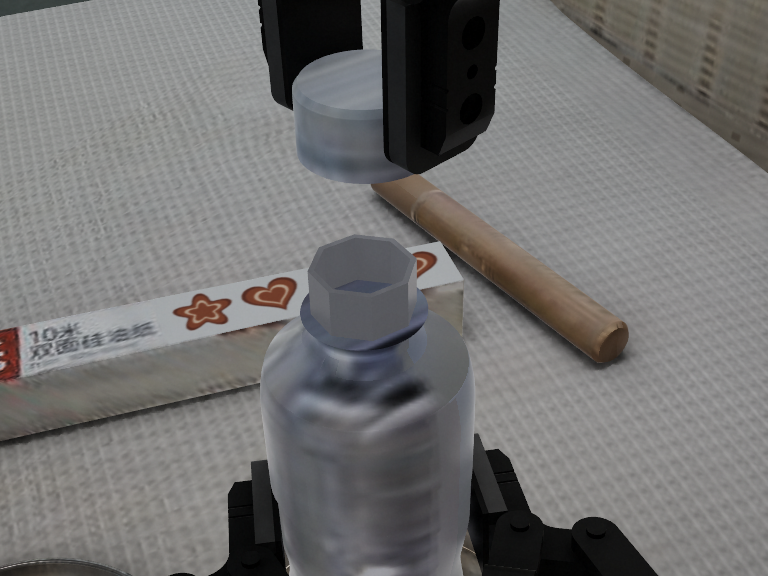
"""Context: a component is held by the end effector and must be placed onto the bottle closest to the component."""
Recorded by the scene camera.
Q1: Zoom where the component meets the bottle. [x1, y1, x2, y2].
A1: [140, 10, 540, 410]
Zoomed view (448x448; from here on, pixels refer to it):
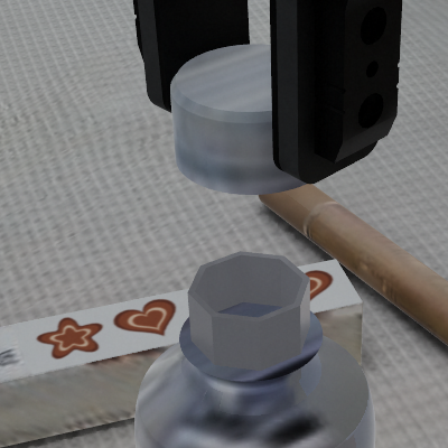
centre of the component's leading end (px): (254, 153)
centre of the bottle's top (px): (249, 285)
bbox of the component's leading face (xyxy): [175, 116, 334, 194]
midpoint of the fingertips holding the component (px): (260, 98)
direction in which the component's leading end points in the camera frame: [0.02, 0.81, 0.59]
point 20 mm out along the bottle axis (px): (245, 205)
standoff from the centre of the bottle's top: 31.3 mm
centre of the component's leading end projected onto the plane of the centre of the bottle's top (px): (259, 282)

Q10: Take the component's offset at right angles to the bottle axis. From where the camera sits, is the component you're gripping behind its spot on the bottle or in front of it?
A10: Behind

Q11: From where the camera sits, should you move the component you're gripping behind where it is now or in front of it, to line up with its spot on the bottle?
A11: In front

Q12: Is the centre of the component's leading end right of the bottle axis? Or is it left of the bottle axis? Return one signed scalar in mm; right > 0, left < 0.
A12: 2.2

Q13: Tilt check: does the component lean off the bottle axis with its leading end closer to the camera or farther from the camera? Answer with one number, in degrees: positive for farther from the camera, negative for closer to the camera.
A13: -1
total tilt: 1°
